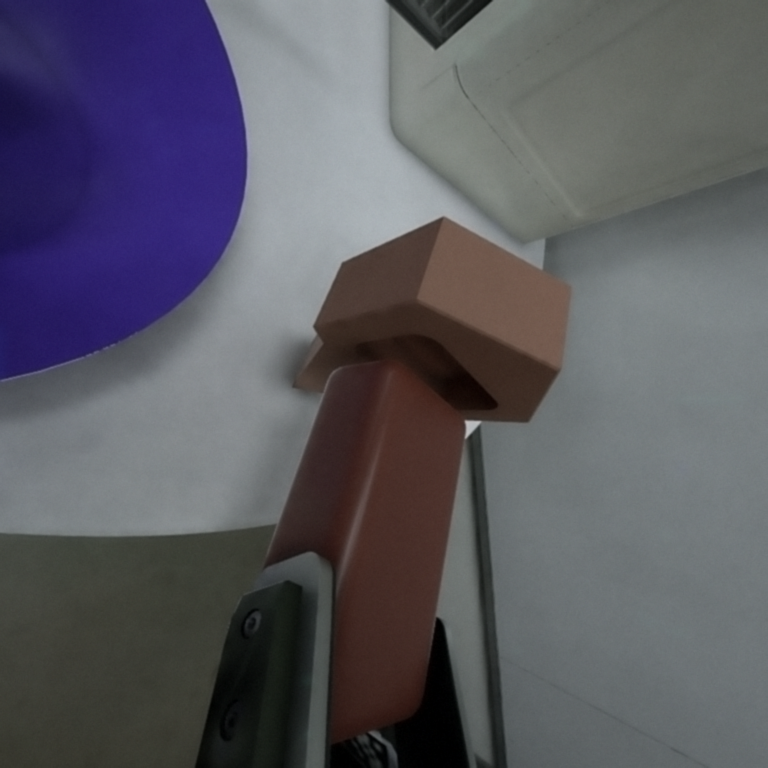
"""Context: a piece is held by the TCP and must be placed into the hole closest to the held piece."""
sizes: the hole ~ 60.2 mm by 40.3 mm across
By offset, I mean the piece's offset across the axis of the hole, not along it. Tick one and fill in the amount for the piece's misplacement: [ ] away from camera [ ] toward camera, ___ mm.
Toward camera, 3.7 mm

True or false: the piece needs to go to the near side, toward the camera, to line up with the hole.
False

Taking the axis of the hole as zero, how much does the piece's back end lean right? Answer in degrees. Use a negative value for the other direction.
3

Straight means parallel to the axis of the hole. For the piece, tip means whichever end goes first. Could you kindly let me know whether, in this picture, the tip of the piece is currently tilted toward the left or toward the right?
The tip is tilted toward the left.

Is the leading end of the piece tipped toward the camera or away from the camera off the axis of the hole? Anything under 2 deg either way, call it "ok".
ok

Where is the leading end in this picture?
(404, 390)

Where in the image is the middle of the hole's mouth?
(428, 379)

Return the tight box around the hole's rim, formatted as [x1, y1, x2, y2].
[345, 330, 505, 410]

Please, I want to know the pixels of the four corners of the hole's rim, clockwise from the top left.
(345, 345), (428, 330), (505, 410), (428, 409)

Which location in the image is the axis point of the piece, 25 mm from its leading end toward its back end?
(388, 451)

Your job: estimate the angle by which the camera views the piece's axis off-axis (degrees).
67

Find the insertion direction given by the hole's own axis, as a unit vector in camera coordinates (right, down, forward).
[0.30, -0.88, 0.36]

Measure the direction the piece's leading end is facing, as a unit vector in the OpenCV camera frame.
[0.25, -0.89, 0.38]

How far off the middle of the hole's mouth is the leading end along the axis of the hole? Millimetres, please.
9.0 mm

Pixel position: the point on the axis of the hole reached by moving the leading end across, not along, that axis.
(422, 398)

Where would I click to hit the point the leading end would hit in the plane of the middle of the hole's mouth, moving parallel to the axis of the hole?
(410, 370)

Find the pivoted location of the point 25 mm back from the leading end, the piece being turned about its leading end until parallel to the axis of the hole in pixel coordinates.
(385, 450)
